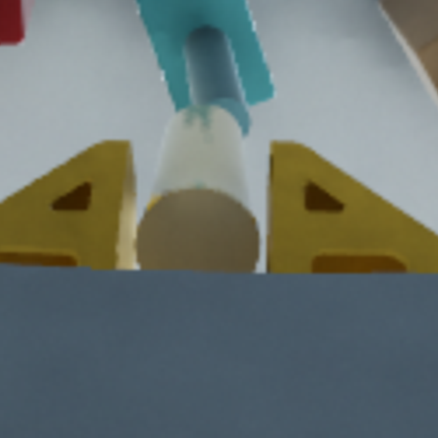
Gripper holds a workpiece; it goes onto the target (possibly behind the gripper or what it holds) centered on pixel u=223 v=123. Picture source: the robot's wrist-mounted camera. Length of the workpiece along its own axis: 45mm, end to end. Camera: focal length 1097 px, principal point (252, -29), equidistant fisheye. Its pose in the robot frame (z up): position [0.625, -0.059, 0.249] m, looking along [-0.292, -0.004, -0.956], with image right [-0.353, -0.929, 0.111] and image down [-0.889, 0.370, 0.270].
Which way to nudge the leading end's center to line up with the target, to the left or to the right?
right

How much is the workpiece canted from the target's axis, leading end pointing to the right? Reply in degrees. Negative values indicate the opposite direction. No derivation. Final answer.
+3

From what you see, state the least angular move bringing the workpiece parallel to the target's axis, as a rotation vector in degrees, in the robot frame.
[1, -10, 0]

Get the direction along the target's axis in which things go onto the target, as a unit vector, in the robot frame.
[0.00, 0.00, -1.00]

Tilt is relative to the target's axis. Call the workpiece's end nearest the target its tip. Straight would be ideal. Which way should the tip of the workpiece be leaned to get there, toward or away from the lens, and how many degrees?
Toward the lens, 9°

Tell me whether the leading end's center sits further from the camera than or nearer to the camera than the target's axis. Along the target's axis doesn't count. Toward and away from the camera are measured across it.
nearer

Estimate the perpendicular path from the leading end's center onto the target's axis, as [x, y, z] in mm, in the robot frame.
[-3.7, -3.1, 0.0]
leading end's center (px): (203, 142)
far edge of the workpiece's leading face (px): (210, 180)
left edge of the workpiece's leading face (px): (163, 149)
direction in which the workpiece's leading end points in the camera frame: [-0.03, -0.12, 0.99]
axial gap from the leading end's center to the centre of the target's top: 12.3 mm
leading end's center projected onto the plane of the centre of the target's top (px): (198, 111)
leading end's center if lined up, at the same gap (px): (230, 155)
